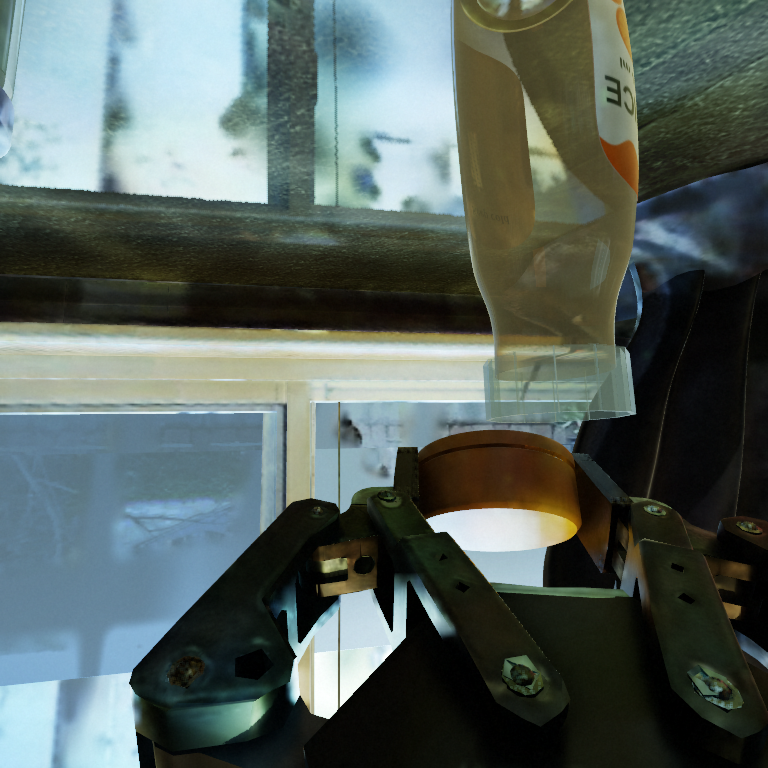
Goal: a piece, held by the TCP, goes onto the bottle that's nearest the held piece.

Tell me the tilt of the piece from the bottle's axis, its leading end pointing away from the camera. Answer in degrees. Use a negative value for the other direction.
25

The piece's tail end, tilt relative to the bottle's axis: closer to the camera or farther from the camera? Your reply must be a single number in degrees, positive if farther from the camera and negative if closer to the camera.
-25

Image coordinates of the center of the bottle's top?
[557, 417]

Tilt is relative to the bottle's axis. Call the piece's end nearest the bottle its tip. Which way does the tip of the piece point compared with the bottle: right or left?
Left

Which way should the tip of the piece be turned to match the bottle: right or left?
Right

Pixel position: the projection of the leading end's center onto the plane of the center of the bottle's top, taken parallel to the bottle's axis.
[487, 420]

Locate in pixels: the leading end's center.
[490, 464]

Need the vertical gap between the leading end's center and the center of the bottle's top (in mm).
15 mm

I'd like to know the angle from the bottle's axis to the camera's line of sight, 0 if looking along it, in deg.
86 degrees

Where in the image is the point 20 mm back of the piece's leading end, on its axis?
[494, 521]
